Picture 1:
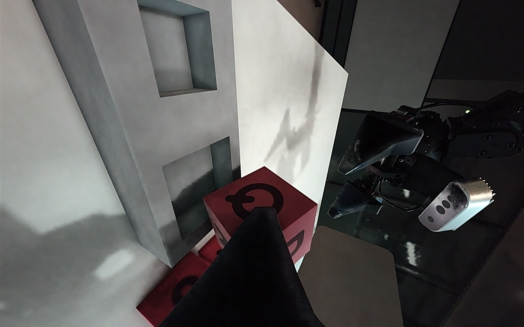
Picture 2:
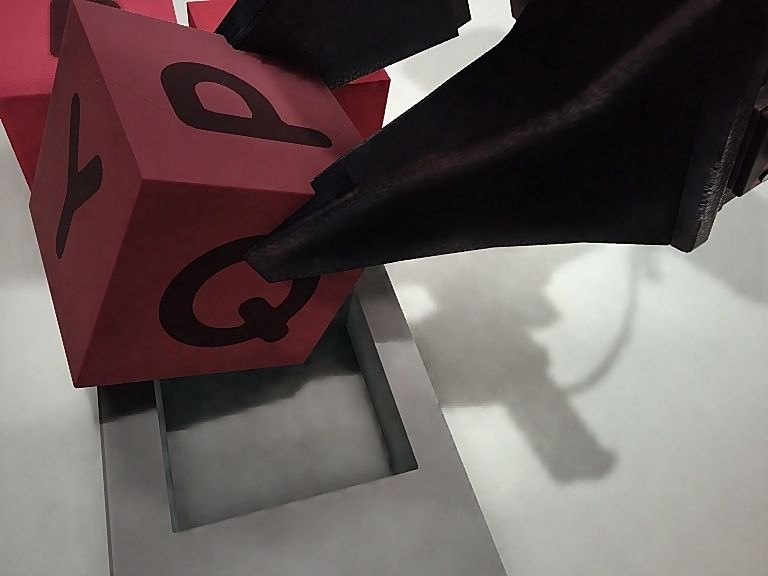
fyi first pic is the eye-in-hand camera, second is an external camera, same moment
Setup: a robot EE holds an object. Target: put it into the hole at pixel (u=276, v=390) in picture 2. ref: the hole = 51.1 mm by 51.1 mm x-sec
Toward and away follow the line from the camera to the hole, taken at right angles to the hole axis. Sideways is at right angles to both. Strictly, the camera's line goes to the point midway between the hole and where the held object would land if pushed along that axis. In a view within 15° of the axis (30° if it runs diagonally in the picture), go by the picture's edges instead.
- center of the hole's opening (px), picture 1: (207, 185)
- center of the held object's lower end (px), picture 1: (240, 204)
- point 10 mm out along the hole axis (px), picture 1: (219, 189)
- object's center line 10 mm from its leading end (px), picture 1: (248, 212)
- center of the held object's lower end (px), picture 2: (169, 286)
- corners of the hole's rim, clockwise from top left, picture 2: (145, 318), (353, 283), (419, 468), (172, 533)
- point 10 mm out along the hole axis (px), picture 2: (276, 367)
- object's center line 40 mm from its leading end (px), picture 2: (228, 143)
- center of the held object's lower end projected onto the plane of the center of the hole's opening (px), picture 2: (175, 315)
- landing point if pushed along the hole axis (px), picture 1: (229, 199)
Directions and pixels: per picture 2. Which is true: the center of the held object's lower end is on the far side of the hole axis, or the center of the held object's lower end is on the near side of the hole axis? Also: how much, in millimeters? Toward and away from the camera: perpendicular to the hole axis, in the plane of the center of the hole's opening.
far side, 24 mm
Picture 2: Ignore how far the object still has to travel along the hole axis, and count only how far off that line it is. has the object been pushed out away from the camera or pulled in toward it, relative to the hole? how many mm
pushed out away from the camera, 24 mm
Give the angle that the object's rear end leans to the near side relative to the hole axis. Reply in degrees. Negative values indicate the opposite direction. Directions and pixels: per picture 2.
-7
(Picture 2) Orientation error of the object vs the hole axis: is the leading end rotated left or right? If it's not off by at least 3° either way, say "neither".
left
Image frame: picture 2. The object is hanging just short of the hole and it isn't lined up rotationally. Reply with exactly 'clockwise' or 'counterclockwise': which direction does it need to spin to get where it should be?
clockwise
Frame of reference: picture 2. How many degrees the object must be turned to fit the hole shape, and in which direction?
9° clockwise
